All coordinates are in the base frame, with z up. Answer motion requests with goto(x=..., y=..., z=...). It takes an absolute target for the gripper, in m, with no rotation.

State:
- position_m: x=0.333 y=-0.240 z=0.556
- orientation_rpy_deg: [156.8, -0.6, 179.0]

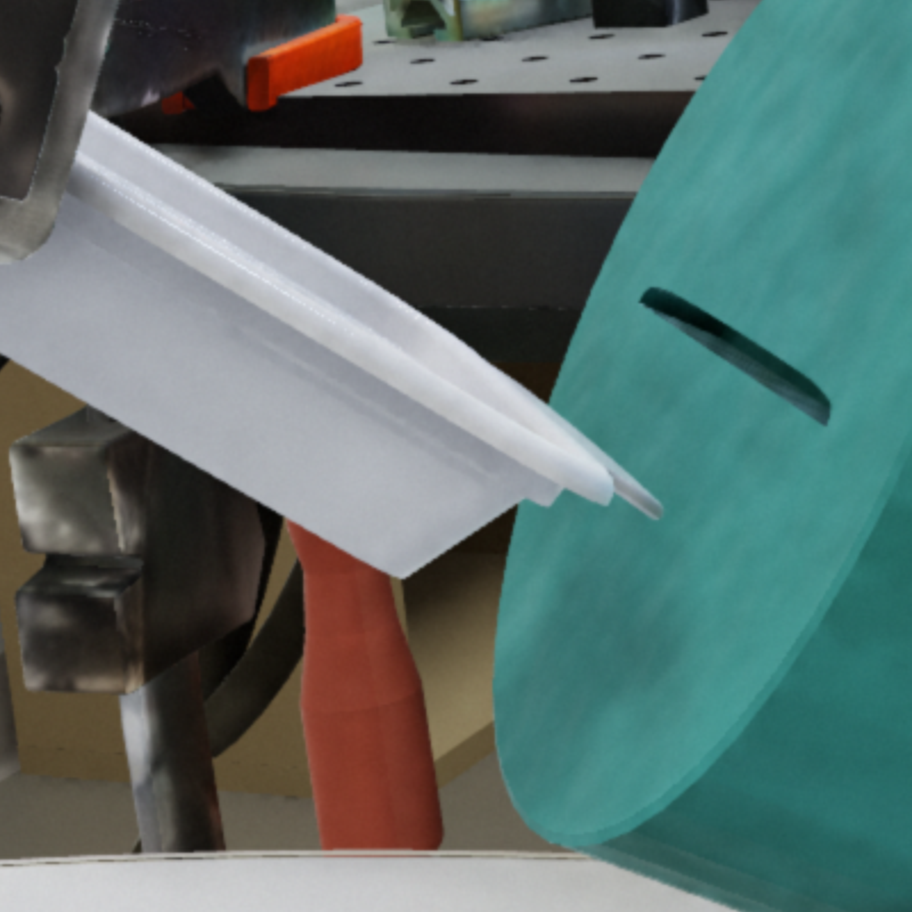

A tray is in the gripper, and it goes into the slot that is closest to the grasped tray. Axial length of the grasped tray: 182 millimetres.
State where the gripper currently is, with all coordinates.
x=0.333 y=-0.240 z=0.556
